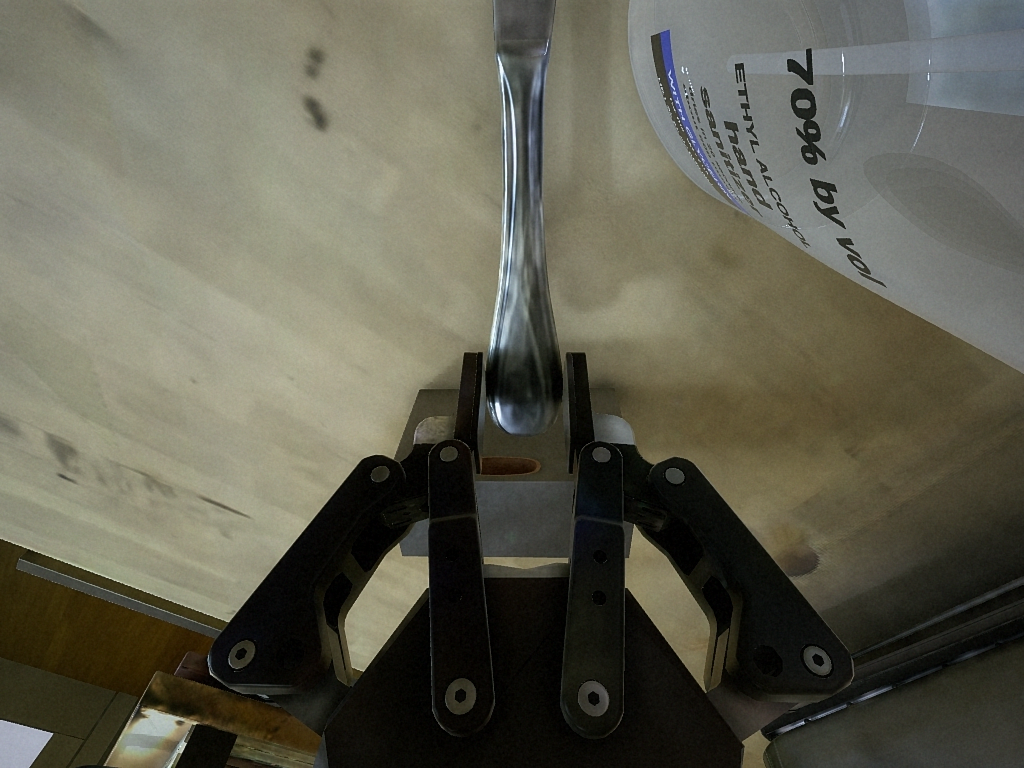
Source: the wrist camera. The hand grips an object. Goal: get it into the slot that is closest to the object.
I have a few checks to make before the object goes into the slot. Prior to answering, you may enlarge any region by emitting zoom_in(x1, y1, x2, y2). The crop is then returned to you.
zoom_in(330, 70, 760, 500)
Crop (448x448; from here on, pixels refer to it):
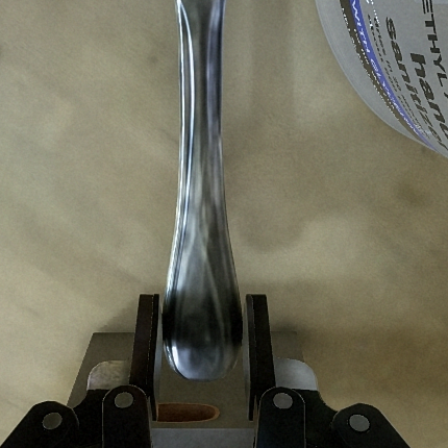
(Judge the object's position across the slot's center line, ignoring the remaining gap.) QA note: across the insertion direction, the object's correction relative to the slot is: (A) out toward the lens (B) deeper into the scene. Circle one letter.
B
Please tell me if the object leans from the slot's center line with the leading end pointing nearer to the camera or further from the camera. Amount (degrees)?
7° nearer
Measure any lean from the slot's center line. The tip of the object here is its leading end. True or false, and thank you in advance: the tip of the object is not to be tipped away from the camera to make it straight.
False
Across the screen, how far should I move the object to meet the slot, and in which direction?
11 mm to the left
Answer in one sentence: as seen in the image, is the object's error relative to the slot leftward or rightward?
Its error is rightward.
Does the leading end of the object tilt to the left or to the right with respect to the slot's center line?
left
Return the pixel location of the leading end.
(201, 381)
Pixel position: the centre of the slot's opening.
(174, 412)
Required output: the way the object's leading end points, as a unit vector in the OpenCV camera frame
[0.01, 0.91, 0.42]
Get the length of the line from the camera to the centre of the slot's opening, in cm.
19.5 cm
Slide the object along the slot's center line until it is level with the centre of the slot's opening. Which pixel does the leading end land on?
(202, 415)
